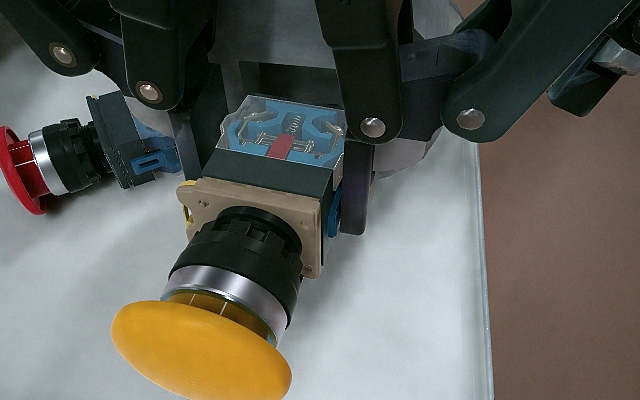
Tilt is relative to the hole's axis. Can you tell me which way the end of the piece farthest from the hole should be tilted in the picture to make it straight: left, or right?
Right
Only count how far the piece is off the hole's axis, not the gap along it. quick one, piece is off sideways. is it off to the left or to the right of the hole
to the right
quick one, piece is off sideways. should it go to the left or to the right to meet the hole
to the left
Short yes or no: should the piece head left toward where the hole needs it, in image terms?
Yes
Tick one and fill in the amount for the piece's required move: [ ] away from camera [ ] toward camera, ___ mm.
Toward camera, 3.0 mm
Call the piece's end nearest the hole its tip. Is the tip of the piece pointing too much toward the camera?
No
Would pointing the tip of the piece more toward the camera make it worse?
No
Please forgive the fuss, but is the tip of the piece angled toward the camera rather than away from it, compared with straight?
No
